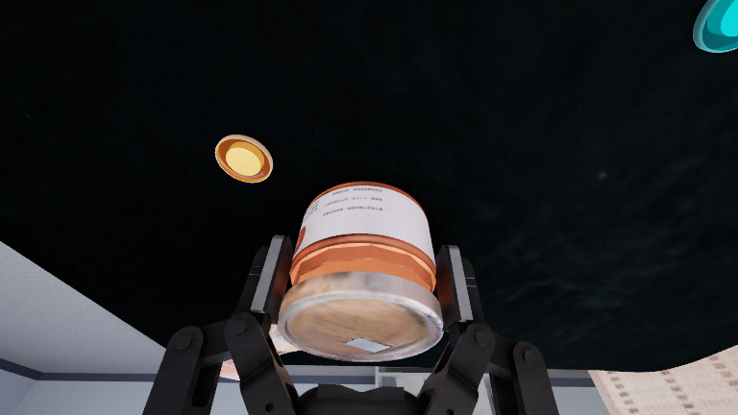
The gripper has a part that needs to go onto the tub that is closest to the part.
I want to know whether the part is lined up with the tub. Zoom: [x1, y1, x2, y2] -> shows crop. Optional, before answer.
[230, 155, 490, 415]
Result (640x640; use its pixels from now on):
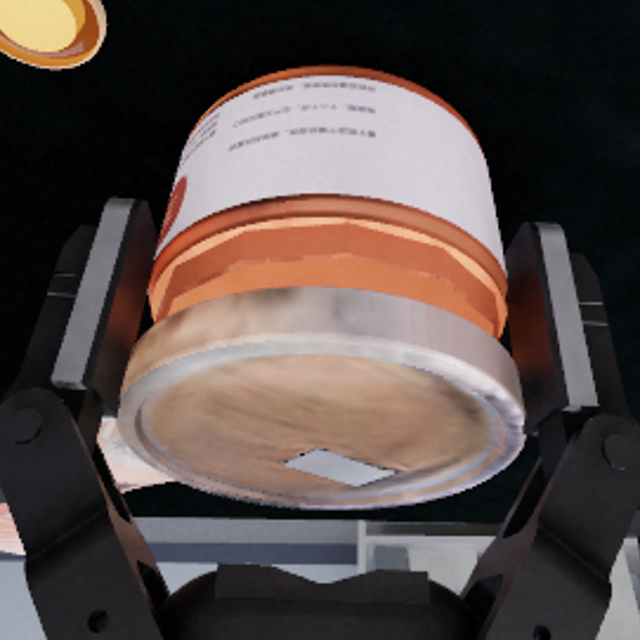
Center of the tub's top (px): x=326, y=355
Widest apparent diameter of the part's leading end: 393 px
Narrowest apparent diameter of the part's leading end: 180 px
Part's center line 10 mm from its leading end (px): x=320, y=440
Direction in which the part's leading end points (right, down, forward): [0.02, -0.69, 0.73]
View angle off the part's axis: 65°
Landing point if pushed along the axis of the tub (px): x=324, y=364
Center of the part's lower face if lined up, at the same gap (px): x=325, y=385
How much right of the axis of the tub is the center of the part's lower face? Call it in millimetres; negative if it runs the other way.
-0.5
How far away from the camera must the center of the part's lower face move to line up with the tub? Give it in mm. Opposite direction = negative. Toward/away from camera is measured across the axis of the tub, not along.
-4.4
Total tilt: 0°
